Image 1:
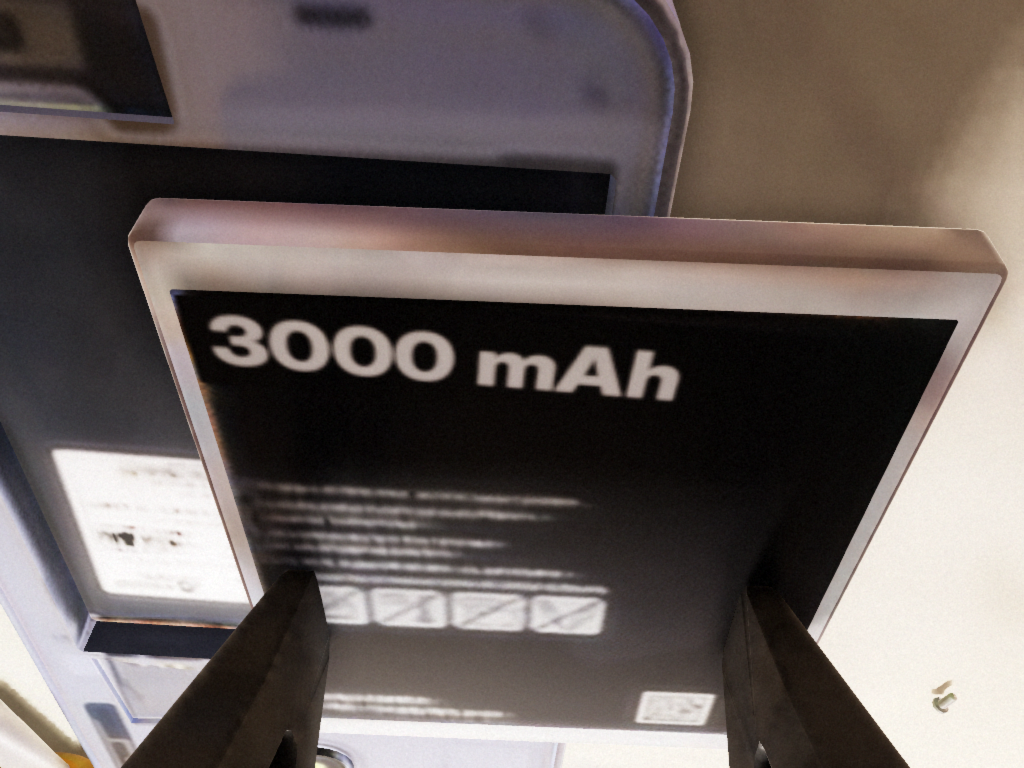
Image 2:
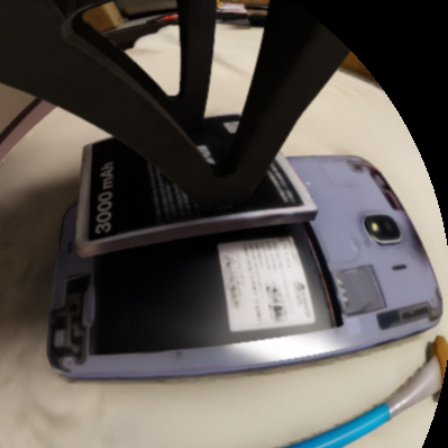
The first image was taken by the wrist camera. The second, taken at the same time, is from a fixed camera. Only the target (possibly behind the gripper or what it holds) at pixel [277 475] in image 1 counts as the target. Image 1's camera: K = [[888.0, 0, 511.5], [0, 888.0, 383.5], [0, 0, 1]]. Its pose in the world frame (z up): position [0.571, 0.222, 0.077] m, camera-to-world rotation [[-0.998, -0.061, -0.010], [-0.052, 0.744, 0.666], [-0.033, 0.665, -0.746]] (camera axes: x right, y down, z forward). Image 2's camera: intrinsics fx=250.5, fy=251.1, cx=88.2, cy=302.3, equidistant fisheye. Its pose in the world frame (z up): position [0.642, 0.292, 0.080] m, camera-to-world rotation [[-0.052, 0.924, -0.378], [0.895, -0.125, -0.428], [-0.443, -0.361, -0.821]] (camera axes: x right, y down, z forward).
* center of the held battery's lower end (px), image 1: (541, 532)
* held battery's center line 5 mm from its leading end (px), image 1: (541, 572)
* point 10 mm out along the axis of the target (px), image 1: (255, 547)
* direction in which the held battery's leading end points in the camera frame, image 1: [0.03, -0.70, 0.72]
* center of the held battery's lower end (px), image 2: (182, 170)
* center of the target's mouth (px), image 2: (205, 243)
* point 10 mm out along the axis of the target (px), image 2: (203, 224)
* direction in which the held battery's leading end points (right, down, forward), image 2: [0.40, 0.37, 0.84]
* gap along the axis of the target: 7.0 mm
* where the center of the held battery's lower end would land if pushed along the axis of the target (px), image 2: (185, 183)
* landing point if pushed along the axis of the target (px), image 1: (542, 482)
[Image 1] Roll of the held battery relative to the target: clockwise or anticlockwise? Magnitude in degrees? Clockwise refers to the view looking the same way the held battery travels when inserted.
anticlockwise, 2°
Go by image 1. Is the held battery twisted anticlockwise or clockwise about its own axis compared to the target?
anticlockwise
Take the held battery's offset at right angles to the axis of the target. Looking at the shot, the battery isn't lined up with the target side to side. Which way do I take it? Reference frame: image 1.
Left
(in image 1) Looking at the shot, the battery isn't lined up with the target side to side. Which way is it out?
Right
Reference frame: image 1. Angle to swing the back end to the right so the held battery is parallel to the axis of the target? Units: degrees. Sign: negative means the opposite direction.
0
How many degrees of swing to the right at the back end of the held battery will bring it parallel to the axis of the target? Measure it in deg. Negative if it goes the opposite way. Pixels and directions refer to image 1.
0
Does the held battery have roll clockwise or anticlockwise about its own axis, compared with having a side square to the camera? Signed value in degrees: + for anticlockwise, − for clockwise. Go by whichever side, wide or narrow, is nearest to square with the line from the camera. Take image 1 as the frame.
-2
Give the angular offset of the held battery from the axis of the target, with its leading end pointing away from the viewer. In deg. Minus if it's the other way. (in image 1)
-3
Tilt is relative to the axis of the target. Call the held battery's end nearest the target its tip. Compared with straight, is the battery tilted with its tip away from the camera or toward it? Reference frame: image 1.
It's tilted with its tip toward the camera.
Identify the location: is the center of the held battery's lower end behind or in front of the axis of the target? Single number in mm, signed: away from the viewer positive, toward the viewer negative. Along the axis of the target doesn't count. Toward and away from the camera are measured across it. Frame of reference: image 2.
29.3
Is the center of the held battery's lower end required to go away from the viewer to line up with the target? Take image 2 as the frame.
no
